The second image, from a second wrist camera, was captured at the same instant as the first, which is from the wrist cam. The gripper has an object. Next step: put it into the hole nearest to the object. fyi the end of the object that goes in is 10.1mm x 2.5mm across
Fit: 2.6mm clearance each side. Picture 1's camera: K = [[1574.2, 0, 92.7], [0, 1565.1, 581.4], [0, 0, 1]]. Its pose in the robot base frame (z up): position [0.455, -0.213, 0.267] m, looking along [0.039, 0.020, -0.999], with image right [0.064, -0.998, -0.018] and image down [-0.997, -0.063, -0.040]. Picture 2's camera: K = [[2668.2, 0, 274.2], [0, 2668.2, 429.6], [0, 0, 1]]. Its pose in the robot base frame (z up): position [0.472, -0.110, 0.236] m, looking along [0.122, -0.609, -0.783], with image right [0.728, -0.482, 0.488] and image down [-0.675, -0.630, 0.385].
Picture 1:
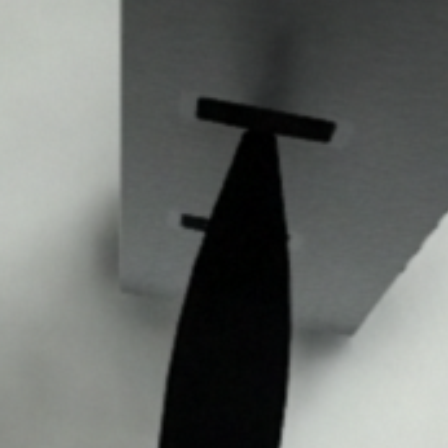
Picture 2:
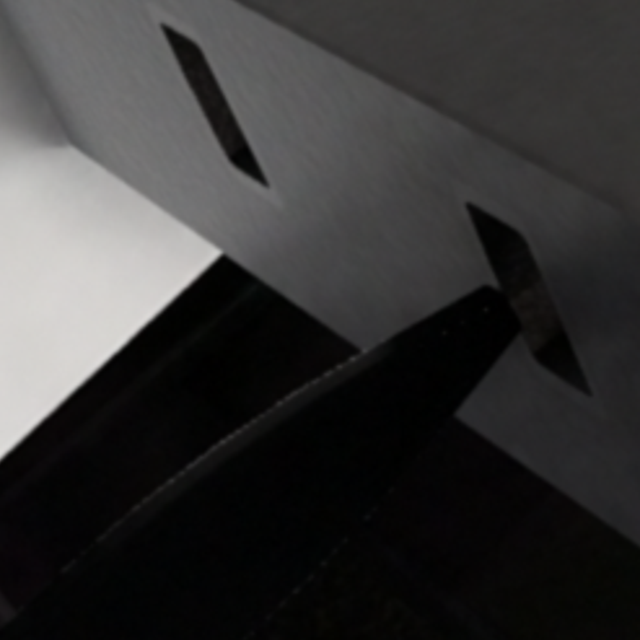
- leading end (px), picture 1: (259, 134)
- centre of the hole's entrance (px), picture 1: (265, 120)
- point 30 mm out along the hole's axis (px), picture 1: (212, 387)
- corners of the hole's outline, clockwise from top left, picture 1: (197, 95), (339, 122), (329, 145), (194, 119)
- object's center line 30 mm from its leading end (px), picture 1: (227, 402)
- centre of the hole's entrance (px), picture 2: (528, 299)
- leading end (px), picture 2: (506, 304)
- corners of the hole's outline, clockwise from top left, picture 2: (459, 196), (523, 233), (595, 401), (532, 360)
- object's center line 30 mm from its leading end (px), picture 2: (177, 590)
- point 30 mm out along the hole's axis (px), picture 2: (181, 559)
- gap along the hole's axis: 1 mm
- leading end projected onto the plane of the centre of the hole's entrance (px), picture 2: (521, 293)
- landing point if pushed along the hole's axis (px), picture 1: (261, 122)
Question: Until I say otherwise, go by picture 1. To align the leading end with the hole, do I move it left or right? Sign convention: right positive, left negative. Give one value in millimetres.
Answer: 0
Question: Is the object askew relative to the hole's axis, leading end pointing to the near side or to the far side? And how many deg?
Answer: far side, 1°
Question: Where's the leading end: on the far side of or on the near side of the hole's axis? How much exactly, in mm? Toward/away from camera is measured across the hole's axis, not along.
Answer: far side, 1 mm
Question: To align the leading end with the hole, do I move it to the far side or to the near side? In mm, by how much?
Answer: near side, 1 mm
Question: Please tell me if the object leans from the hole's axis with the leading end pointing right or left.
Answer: left
